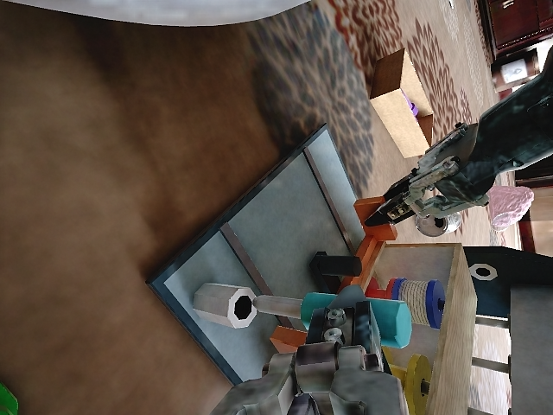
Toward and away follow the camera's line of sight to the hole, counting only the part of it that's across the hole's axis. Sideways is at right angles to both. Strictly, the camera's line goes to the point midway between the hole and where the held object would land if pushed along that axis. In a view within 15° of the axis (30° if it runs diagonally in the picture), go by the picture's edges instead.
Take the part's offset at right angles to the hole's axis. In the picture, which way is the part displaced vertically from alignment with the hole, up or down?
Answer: Up

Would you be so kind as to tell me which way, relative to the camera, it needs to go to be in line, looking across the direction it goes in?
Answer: Toward the camera

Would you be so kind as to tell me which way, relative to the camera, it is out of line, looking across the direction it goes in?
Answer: Away from the camera
